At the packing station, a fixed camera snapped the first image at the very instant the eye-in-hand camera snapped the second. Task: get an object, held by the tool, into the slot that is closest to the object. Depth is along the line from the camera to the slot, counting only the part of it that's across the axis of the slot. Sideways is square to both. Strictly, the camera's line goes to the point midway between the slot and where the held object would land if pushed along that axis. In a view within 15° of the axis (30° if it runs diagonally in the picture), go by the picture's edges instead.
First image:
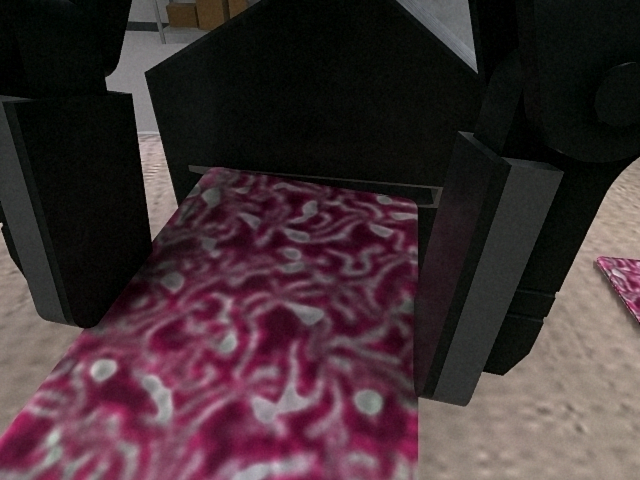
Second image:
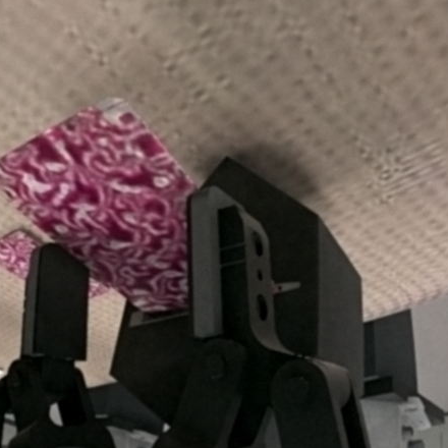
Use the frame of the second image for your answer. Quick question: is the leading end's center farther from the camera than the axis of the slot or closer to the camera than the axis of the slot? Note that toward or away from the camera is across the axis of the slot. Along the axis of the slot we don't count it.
closer

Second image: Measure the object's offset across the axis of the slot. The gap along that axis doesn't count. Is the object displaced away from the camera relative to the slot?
No

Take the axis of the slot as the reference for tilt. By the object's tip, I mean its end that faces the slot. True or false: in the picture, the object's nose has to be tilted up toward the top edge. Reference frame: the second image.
True

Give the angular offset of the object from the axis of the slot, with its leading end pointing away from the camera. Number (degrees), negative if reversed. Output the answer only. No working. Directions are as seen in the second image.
1
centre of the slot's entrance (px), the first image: [321, 188]
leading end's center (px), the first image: [311, 182]
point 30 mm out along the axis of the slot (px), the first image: [304, 261]
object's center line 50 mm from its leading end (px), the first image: [251, 343]
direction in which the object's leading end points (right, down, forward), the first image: [0.20, -0.68, 0.70]
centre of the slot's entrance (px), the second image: [205, 301]
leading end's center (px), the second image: [207, 303]
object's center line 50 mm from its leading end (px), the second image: [122, 222]
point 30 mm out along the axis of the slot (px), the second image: [154, 262]
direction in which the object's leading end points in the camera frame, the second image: [0.54, 0.55, 0.64]
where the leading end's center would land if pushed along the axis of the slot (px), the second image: [210, 305]
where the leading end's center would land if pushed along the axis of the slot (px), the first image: [312, 179]

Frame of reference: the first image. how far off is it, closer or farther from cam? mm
closer, 2.0 mm

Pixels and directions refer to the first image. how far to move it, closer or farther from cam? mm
farther, 2.0 mm
